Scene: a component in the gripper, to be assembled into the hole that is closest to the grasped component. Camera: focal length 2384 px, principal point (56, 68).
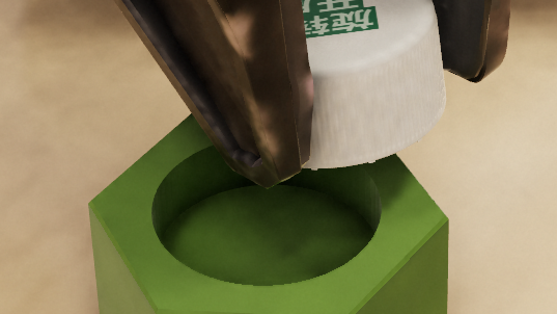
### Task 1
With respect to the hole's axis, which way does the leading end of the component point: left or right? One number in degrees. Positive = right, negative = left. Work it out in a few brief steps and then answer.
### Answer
Leading end at (336, 110)
10 mm back along its center line: (327, 47)
If it were straight, that would be at (334, 52)
The difference has a component of 6.9 px left
At about 7.43 px/mm, that's 6.9 / 7.43 = 0.9 mm
Its back end leans asin(0.9 / 10) = 5° that way, so its leading end points right
Answer: 5

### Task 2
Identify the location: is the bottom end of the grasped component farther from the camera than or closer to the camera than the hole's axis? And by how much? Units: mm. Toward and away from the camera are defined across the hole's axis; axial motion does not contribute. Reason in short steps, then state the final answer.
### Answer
Leading end at (336, 110), hole at (265, 207)
Gap along the axis ≈ 9.6 mm
Pushed straight in, it lands at (337, 164)
Its miss has a component of 41.5 px farther from the camera
Scale that way ≈ 4.66 px/mm
Offset = 41.5 / 4.66 = 8.9 mm
Answer: 8.9 mm farther

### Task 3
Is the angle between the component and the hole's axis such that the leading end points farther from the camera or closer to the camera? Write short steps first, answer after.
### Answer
If it were straight, the component would be seen about 52° from end-on
It's seen about 59° from end-on
Its back end leans 59 - 52 = 7° farther from the camera, so its leading end points closer to the camera
Answer: Closer

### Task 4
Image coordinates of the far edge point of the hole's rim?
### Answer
(264, 135)

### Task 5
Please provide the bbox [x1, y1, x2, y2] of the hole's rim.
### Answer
[152, 135, 381, 285]

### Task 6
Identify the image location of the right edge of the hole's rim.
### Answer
(381, 204)
